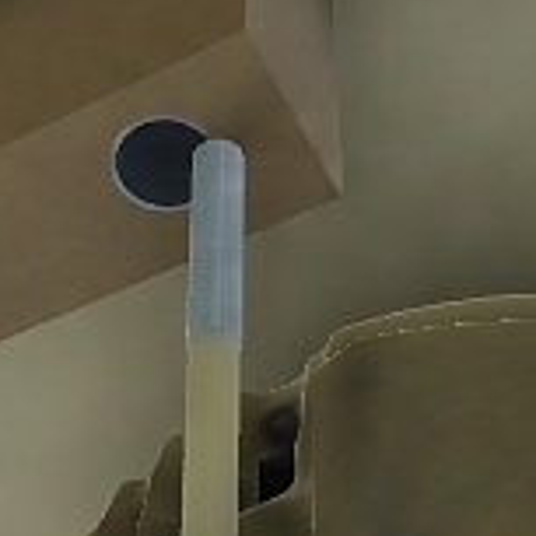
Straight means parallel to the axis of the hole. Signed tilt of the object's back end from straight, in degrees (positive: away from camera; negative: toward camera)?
+7°
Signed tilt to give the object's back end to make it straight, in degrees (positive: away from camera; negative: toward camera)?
-7°
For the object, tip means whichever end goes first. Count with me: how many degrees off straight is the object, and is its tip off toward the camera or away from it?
7 degrees, toward the camera.
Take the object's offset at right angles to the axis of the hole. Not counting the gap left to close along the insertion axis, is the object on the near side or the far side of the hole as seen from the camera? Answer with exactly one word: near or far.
near
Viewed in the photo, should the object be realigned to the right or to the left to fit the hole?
Left
